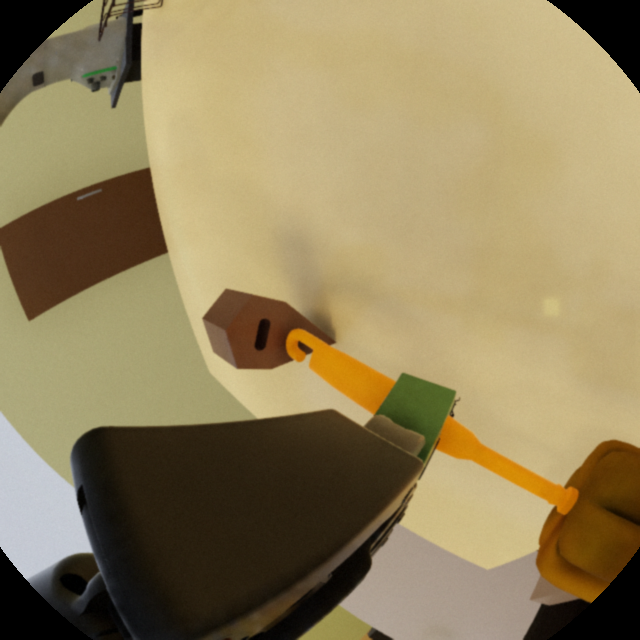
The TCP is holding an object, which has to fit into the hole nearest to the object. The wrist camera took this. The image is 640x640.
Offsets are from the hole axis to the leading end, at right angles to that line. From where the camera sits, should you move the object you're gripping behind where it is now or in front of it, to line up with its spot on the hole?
In front
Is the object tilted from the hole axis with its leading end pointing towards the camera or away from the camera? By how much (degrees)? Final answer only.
Away, 1°
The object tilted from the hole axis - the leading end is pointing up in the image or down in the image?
Up
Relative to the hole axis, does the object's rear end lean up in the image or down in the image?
Down
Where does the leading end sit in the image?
(289, 337)
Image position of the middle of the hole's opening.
(262, 334)
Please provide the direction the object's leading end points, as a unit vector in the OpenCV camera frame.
[-0.64, -0.32, 0.70]
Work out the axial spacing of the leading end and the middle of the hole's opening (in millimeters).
2.9 mm
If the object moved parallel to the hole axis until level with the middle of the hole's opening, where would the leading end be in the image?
(286, 336)
